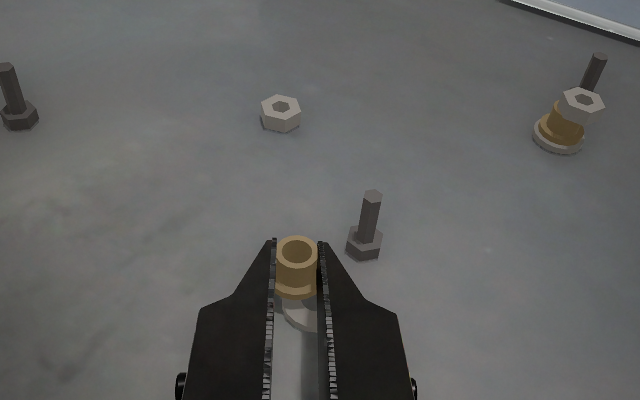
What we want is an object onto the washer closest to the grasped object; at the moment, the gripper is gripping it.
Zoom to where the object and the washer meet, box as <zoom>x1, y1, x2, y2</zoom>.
<zoom>210, 180, 380, 350</zoom>
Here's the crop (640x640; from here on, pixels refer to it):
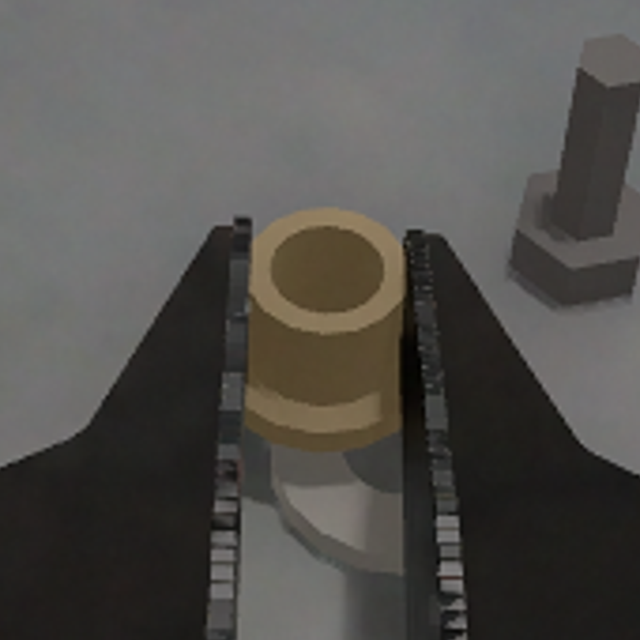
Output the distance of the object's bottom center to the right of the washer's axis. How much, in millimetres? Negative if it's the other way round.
-5.3
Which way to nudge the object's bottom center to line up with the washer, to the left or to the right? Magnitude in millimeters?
right, 5.3 mm
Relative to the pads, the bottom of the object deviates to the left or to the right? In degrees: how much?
0°
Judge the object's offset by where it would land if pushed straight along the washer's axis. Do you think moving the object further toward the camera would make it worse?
No
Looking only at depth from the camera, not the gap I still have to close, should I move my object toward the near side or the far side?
Toward the near side.
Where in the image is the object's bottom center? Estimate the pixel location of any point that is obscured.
(322, 362)
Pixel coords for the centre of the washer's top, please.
(398, 448)
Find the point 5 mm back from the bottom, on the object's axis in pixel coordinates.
(325, 311)
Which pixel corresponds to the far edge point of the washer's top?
(406, 347)
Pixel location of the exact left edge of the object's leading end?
(211, 352)
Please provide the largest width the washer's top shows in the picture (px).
252 px
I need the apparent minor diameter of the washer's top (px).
207 px
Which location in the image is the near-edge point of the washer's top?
(388, 556)
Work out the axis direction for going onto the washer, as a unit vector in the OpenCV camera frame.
[-0.08, 0.70, 0.71]
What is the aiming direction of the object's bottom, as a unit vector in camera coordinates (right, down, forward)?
[-0.06, 0.71, 0.70]
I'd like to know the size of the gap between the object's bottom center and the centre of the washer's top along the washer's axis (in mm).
3.5 mm
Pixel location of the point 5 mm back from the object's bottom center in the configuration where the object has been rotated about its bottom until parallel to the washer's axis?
(326, 312)
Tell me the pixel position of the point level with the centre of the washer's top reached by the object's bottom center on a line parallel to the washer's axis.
(319, 395)
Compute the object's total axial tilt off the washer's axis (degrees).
1°
